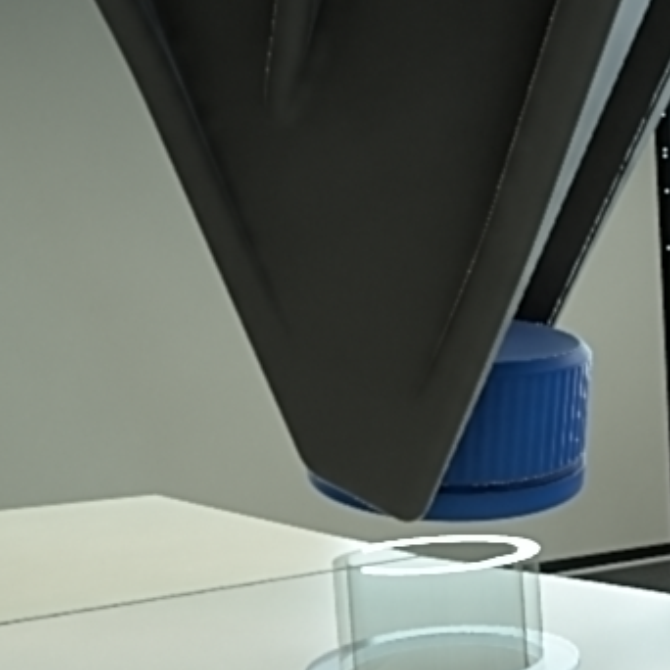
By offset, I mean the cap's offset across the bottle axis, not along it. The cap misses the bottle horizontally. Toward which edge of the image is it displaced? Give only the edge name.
right
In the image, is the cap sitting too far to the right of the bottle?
Yes
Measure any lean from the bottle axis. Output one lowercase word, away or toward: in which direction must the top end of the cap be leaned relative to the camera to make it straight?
away
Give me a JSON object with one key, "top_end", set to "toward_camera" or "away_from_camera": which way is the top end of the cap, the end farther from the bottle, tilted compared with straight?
{"top_end": "toward_camera"}
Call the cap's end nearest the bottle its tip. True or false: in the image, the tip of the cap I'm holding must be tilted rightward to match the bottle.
True
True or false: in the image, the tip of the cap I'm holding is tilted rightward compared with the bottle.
False
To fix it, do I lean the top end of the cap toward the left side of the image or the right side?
Left side
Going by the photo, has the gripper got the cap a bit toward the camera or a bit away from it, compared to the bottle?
A bit toward the camera, 5 mm.
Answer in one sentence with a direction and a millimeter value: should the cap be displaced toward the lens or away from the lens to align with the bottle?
It should be displaced 5 mm away from the lens.
